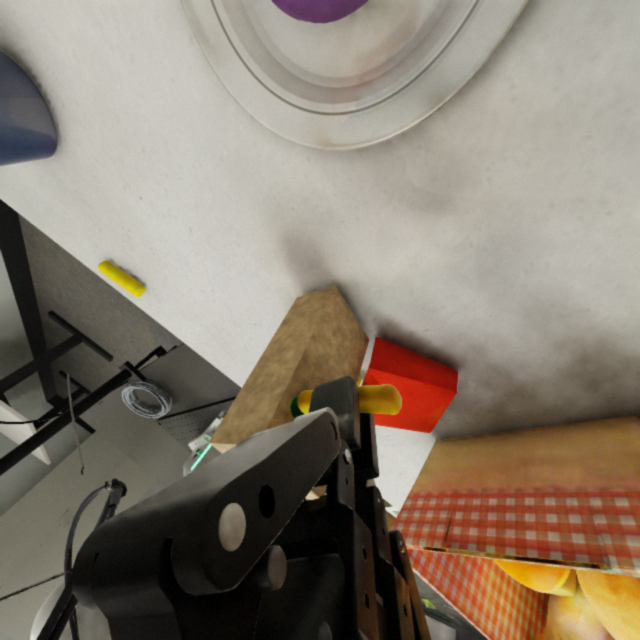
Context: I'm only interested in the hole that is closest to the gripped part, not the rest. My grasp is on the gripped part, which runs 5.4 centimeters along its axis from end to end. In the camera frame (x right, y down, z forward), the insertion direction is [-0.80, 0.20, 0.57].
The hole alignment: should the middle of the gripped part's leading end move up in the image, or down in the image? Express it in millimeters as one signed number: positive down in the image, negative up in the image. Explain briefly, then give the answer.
Leading end at [303, 403], hole at [300, 409]
Gap along the axis ≈ 0.9 mm
Pushed straight in, it lands at [301, 403]
Its miss has a component of 6.4 px up in the image
Scale that way ≈ 1.94 px/mm
Offset = 6.4 / 1.94 = 3.3 mm
Final answer: 3.3

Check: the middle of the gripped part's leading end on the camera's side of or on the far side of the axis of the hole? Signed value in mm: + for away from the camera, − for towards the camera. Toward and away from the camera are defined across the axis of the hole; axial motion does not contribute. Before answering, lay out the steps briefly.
Leading end at [303, 403], hole at [300, 409]
Gap along the axis ≈ 0.9 mm
Pushed straight in, it lands at [301, 403]
Its miss has a component of 1.8 px away from the camera
Scale that way ≈ 1.21 px/mm
Offset = 1.8 / 1.21 = 1.5 mm
Final answer: 1.5
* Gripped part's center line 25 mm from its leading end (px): [341, 401]
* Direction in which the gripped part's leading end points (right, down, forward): [-0.79, 0.19, 0.58]
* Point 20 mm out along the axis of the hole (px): [330, 408]
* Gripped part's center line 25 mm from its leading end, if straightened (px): [342, 401]
